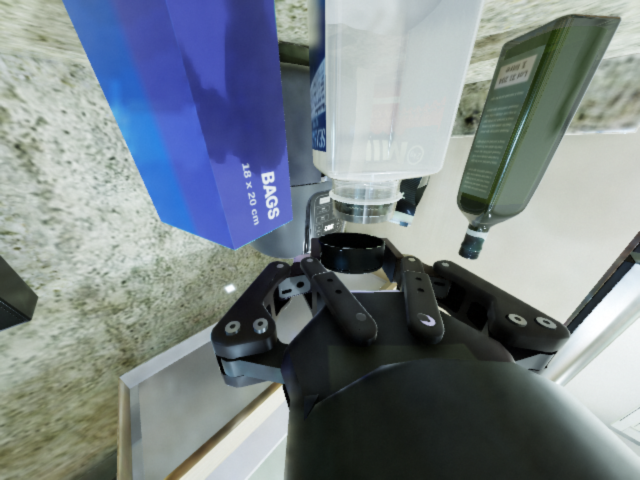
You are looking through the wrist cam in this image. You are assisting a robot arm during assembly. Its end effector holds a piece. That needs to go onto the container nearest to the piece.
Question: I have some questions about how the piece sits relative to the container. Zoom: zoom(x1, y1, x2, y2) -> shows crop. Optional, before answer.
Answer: zoom(270, 140, 410, 280)
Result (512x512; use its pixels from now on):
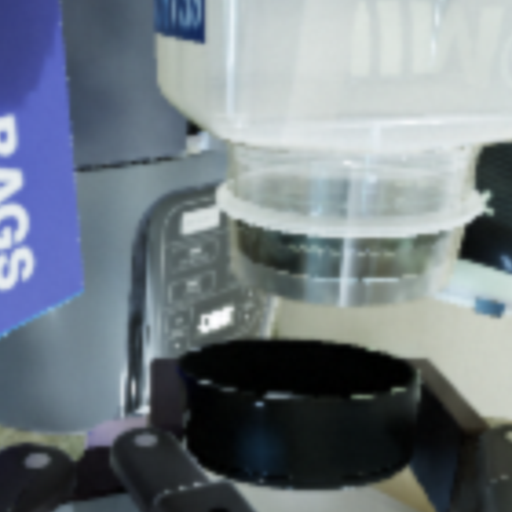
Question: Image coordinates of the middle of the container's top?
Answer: (338, 267)
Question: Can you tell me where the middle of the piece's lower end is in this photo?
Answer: (294, 363)
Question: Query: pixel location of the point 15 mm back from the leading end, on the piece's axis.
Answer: (291, 425)
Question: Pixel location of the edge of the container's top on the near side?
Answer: (338, 308)
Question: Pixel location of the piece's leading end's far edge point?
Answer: (299, 338)
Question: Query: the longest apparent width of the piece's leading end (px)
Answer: 245 px
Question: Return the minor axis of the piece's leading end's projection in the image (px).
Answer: 62 px
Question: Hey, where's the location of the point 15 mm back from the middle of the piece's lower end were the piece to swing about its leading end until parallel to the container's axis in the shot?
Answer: (291, 420)
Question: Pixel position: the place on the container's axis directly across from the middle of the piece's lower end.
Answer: (332, 345)
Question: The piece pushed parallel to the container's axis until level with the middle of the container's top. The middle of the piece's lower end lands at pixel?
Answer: (299, 282)
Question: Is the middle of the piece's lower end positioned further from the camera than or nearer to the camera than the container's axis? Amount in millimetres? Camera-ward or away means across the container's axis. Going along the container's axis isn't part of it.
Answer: Can't tell exactly from this view: somewhere between 16.0 mm nearer and 5.0 mm nearer. I'd look again from closer, or from another side.
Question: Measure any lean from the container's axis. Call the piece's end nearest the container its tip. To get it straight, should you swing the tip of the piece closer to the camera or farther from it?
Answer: closer
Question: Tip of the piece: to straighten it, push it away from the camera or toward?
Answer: Toward
